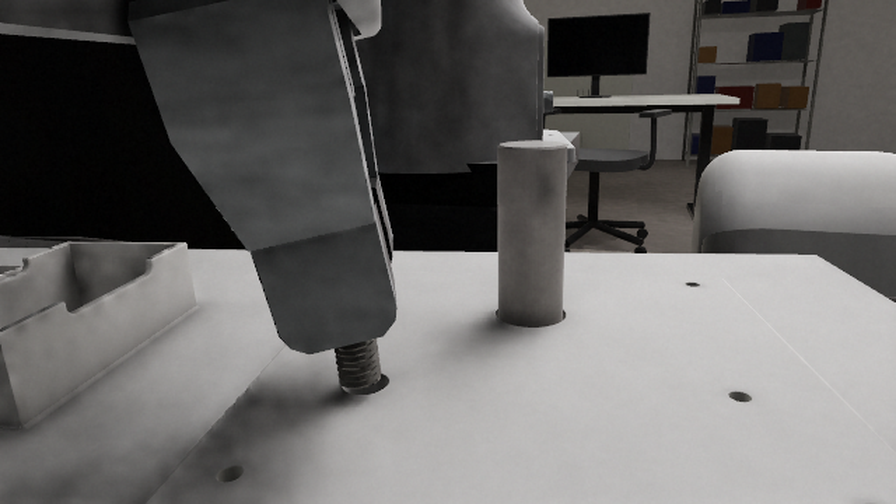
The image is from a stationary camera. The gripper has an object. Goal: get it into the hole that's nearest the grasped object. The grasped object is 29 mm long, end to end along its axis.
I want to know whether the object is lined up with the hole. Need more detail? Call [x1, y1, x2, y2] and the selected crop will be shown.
[290, 300, 430, 440]
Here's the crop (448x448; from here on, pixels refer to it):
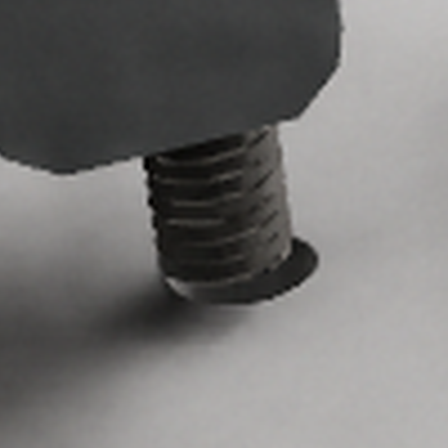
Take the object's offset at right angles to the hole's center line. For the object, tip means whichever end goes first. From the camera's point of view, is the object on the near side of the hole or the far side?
The near side.
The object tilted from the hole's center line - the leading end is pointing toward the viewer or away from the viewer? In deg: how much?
away, 1 degree
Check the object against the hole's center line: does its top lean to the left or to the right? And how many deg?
left, 3 degrees
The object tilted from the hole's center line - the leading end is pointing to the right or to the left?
right
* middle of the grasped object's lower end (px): (226, 254)
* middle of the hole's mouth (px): (243, 265)
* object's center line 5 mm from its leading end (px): (215, 179)
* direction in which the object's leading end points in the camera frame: [0.08, 0.95, 0.31]
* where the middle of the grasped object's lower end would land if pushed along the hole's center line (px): (228, 283)
